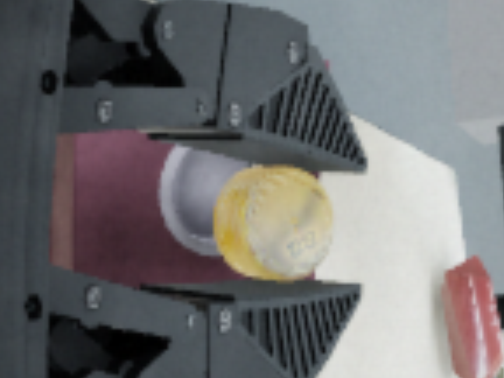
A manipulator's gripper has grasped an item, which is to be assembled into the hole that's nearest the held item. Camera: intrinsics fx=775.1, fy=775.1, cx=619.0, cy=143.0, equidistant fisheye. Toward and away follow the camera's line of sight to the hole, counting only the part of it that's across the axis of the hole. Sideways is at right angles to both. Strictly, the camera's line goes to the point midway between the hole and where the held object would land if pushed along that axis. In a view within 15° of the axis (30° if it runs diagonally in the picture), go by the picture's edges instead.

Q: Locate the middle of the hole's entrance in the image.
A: [220, 189]

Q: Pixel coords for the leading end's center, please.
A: [259, 221]

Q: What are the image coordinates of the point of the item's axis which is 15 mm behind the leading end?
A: [288, 224]

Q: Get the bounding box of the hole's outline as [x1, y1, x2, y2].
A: [171, 134, 267, 243]

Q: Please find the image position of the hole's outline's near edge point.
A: [175, 170]

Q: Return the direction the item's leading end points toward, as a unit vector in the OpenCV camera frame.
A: [-0.85, 0.04, 0.53]

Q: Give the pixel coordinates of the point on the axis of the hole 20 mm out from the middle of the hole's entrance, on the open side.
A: [249, 201]

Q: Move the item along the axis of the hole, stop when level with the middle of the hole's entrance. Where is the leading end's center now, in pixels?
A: [225, 206]

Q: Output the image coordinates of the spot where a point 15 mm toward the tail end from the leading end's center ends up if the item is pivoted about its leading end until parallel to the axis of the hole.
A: [285, 232]

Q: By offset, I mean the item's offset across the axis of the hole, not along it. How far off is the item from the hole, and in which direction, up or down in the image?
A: 4.3 mm down

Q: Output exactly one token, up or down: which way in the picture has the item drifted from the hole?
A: down

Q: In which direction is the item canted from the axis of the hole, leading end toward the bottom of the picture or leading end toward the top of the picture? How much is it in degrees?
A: down, 10°

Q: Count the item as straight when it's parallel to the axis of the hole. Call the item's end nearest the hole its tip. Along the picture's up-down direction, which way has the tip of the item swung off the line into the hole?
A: Downward
